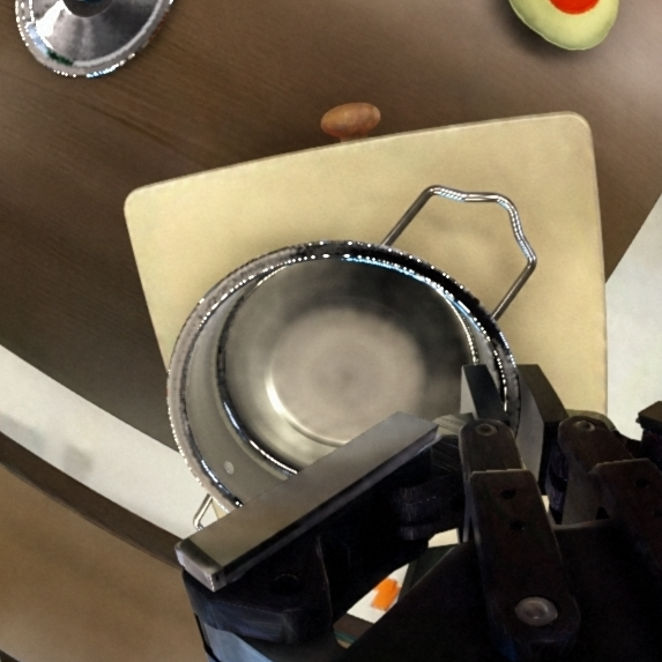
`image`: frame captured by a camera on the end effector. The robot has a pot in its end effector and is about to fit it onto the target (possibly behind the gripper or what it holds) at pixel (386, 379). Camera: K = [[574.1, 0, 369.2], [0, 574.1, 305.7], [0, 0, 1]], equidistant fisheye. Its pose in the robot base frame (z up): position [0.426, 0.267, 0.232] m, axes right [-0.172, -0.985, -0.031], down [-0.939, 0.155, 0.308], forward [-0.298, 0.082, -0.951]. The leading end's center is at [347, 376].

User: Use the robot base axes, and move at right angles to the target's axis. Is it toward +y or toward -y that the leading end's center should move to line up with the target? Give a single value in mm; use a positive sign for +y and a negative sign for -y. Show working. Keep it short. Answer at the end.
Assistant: Move to the right ≈ 12.8 mm, along [-0.25, -0.97, 0.00]
Move further from the camera ≈ 1.0 mm, along [-0.97, 0.25, 0.00]
y: 12.8 × -0.97 + 1.0 × 0.25 = -12.2 mm
Answer: -12.2
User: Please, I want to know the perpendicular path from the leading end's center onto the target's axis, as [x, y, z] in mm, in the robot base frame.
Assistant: [-4.2, -12.2, 0.0]
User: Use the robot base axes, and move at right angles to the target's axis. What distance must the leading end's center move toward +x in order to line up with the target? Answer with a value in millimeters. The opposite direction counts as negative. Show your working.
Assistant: Move to the right ≈ 12.8 mm, along [-0.25, -0.97, 0.00]
Move further from the camera ≈ 1.0 mm, along [-0.97, 0.25, 0.00]
x: 12.8 × -0.25 + 1.0 × -0.97 = -4.2 mm
Answer: -4.2
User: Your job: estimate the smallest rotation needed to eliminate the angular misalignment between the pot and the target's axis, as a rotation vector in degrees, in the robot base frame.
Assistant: [0, 0, 0]
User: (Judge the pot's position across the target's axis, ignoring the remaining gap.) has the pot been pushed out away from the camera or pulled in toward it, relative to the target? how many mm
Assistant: pulled in toward the camera, 1.0 mm
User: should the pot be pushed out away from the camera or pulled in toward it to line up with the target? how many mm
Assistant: pushed out away from the camera, 1.0 mm
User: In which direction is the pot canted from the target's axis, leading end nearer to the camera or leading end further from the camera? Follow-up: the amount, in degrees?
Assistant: 0 deg
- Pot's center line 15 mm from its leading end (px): [343, 397]
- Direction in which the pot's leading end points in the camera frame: [0.03, -0.30, 0.95]
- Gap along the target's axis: 2.5 mm
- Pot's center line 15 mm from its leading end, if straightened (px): [343, 397]
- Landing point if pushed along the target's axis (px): [347, 372]
